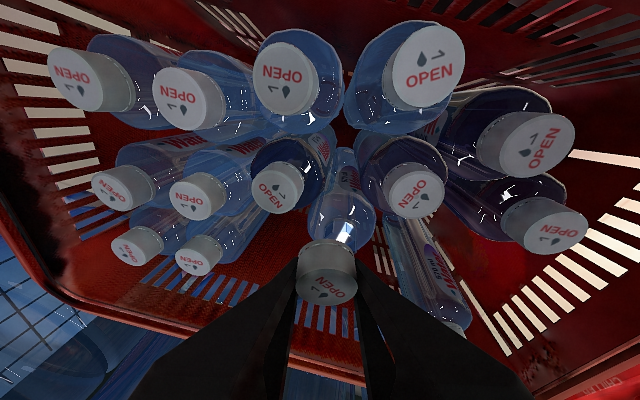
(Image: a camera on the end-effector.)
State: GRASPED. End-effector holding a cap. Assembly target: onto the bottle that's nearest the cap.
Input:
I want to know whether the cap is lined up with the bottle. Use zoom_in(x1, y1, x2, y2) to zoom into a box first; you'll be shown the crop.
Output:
zoom_in(260, 170, 410, 320)
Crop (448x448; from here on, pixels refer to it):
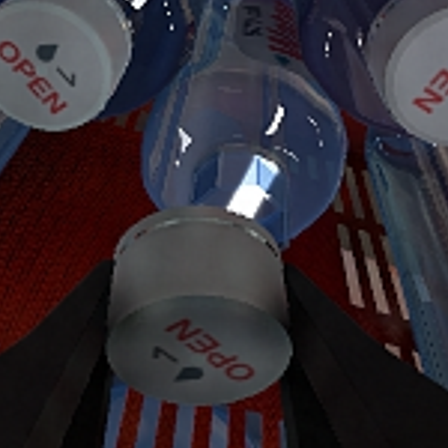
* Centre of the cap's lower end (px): [197, 264]
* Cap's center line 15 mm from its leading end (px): [198, 333]
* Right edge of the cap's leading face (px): [280, 266]
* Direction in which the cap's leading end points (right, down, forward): [0.01, -0.54, 0.84]
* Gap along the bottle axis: 26.9 mm
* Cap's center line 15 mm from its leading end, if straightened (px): [188, 327]
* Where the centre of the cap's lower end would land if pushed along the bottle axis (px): [207, 183]
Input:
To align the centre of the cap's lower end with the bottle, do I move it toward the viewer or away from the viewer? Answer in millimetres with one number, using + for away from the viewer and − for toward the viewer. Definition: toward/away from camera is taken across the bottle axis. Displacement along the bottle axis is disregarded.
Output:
+12.2
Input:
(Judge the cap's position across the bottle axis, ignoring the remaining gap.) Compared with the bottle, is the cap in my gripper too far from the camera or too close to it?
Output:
It's too close to the camera.
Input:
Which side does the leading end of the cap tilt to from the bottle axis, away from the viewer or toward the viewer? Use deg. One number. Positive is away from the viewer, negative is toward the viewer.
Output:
-6.0
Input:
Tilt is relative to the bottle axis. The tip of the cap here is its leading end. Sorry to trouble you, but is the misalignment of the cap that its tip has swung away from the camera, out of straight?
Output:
No
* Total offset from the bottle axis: 14.7 mm
